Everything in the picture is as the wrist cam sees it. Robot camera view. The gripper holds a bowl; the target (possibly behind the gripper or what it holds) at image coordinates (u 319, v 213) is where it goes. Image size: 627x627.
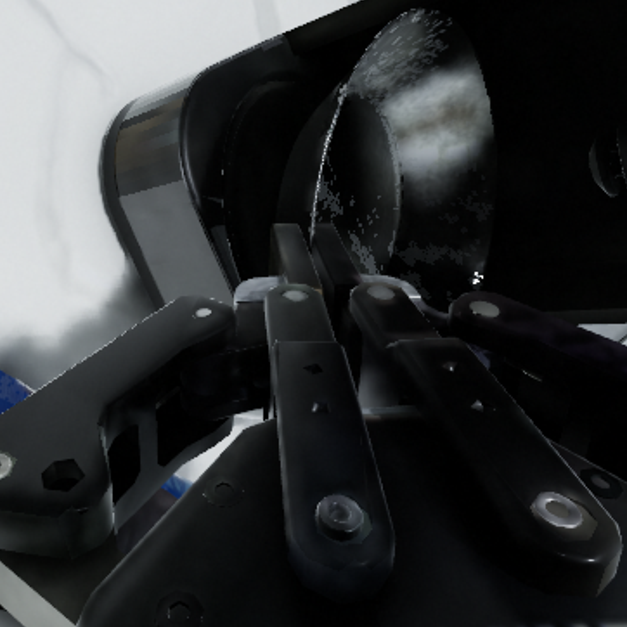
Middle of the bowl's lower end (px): (345, 214)
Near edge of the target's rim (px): (225, 230)
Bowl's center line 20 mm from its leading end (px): (398, 220)
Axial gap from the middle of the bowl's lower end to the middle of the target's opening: 23.4 mm

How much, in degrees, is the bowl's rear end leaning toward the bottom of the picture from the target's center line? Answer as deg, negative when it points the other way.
15

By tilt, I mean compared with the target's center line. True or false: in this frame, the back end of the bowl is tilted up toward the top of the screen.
False
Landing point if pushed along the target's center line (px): (292, 223)
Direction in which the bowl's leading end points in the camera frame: [-0.73, -0.10, 0.68]

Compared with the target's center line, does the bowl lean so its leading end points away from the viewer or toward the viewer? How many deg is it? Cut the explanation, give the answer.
2° away

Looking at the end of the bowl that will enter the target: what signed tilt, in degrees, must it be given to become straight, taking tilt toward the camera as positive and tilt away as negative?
2°

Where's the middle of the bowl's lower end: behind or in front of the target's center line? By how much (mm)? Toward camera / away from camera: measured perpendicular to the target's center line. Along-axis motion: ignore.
20.3 mm in front

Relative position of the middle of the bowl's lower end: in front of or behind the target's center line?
In front
